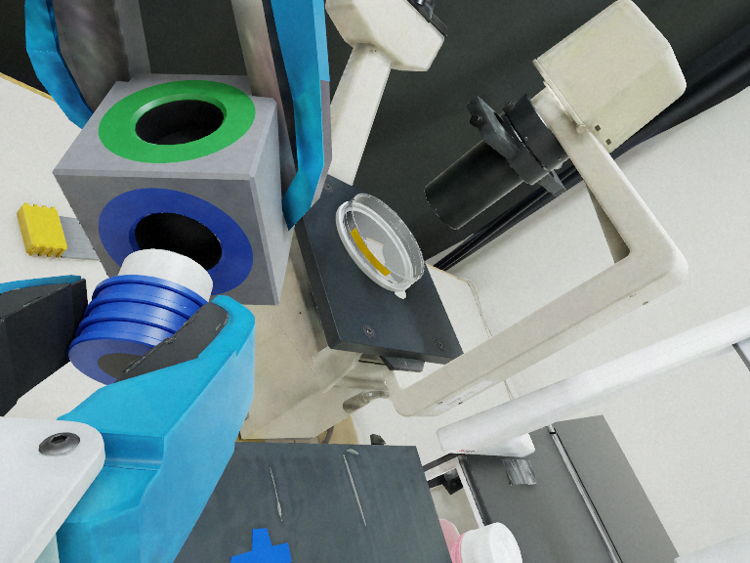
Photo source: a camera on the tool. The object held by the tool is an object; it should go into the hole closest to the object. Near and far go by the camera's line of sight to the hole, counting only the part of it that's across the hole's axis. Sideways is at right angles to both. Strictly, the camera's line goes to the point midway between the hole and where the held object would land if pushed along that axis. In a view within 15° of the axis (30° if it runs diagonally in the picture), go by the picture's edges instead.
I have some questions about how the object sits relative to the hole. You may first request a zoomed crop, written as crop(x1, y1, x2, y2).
crop(90, 130, 330, 370)
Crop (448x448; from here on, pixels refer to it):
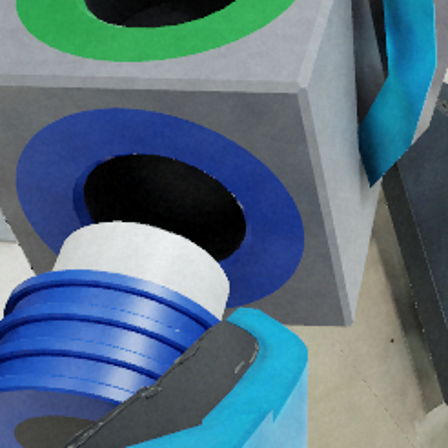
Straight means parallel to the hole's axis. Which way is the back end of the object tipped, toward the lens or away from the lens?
Away from the lens
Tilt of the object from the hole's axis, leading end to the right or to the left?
left
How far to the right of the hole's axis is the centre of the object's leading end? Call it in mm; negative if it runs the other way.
0.9
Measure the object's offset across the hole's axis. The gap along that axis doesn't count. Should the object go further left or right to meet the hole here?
left
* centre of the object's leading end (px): (148, 269)
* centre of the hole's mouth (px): (163, 219)
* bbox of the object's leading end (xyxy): [63, 218, 230, 314]
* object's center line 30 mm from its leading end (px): (102, 402)
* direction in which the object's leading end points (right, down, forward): [0.06, -0.81, 0.58]
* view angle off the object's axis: 58 degrees
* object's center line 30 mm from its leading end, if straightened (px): (100, 393)
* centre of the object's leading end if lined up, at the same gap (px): (143, 268)
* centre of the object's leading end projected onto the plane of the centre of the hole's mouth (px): (167, 220)
